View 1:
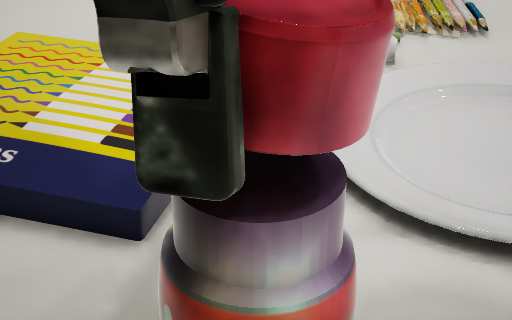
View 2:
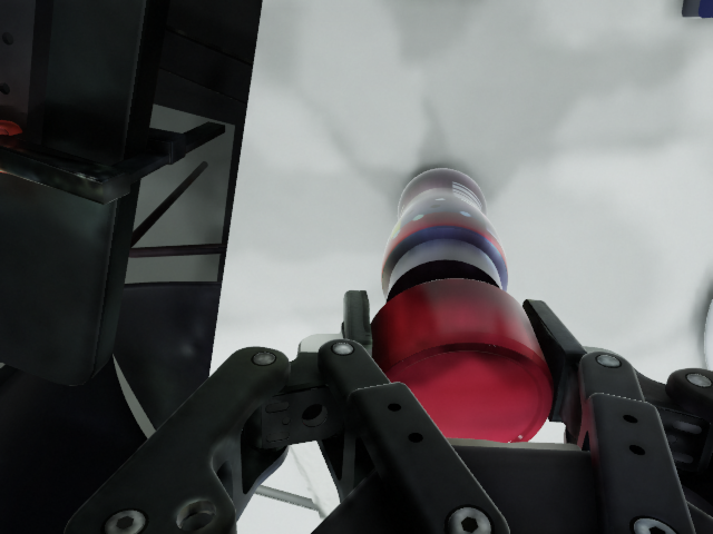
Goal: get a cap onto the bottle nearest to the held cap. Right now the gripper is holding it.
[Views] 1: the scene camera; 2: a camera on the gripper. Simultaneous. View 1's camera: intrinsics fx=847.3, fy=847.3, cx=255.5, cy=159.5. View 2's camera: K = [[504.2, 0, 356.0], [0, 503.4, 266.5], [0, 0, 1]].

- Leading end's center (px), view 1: (259, 101)
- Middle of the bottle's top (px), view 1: (259, 171)
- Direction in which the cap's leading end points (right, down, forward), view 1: [-0.15, 0.88, 0.46]
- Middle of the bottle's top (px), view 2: (444, 314)
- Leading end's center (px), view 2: (446, 344)
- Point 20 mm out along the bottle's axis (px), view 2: (446, 347)
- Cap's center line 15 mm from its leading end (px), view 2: (452, 378)
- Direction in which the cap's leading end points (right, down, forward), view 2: [0.04, -0.54, 0.84]
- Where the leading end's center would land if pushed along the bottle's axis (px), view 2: (445, 314)
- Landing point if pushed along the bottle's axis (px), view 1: (258, 171)

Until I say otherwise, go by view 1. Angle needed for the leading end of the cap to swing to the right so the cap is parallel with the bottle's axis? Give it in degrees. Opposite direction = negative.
8

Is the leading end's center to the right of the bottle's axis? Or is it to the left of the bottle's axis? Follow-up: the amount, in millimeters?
0.1 mm left

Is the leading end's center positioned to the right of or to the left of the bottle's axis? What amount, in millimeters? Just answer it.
0.1 mm left

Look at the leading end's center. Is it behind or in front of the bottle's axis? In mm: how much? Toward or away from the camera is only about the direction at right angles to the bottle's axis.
0.1 mm behind

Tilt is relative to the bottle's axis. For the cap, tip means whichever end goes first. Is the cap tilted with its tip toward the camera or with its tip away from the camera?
It's tilted 2° with its tip toward the camera.

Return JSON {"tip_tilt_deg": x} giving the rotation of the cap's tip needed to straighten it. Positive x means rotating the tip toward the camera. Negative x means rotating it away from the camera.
{"tip_tilt_deg": -2}

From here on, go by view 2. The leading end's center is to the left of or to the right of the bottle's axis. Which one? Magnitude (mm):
0.0 mm

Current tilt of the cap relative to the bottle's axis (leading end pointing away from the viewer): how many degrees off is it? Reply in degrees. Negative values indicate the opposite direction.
-7

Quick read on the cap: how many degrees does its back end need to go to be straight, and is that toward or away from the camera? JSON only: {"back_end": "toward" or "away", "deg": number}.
{"back_end": "toward", "deg": 7}
